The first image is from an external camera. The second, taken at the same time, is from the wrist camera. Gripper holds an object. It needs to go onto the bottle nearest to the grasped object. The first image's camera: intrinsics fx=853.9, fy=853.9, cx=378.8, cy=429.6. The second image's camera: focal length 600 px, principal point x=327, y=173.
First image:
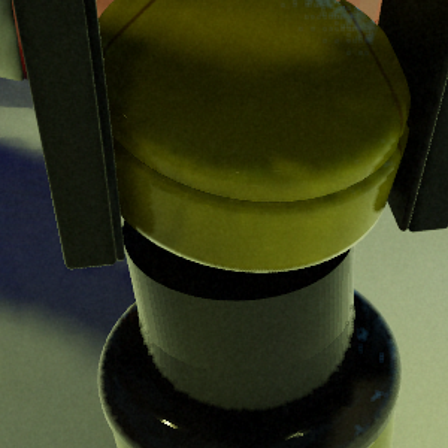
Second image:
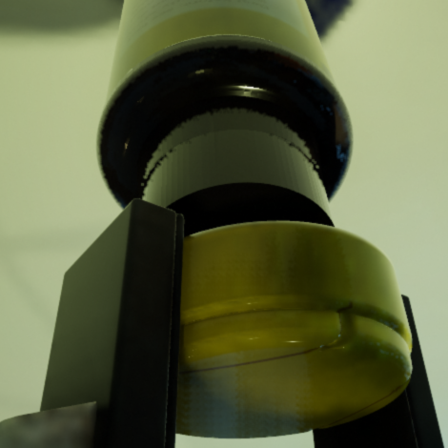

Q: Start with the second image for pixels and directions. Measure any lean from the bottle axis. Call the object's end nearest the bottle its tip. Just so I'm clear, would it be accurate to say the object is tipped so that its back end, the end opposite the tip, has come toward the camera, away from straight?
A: No
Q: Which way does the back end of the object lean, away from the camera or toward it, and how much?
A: Away from the camera, 13 degrees.
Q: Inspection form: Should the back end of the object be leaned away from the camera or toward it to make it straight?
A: The back end should be leaned 13° toward the camera.
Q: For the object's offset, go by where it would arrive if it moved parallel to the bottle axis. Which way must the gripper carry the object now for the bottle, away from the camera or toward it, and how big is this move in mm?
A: Away from the camera, 0.8 mm.
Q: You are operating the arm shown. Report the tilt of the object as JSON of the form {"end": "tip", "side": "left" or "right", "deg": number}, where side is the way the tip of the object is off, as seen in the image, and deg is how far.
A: {"end": "tip", "side": "right", "deg": 3}
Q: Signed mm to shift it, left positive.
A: 3.5 mm
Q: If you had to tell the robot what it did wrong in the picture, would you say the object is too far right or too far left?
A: I'd say it's too far right.
